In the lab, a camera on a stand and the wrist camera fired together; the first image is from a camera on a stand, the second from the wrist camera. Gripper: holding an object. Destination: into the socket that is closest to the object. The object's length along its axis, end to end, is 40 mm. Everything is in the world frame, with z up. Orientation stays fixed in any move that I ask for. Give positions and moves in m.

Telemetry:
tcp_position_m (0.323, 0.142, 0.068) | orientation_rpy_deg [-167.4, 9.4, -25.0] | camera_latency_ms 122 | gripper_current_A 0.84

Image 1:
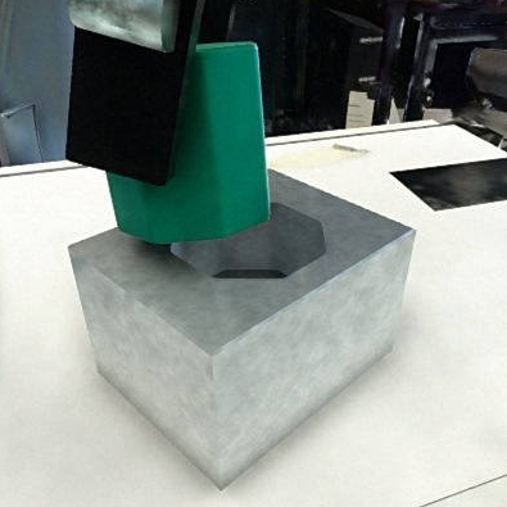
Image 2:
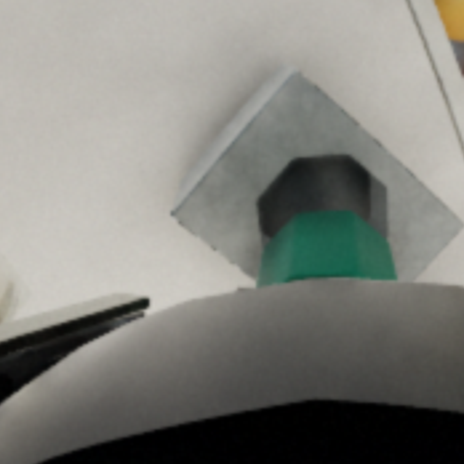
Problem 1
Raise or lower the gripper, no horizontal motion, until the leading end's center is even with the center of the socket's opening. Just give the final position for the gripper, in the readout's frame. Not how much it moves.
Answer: (0.323, 0.142, 0.063)

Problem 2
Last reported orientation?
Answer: [-167.4, 9.4, -25.0]

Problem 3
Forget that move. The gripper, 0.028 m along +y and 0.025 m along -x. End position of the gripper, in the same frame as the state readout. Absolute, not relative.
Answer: (0.298, 0.170, 0.068)
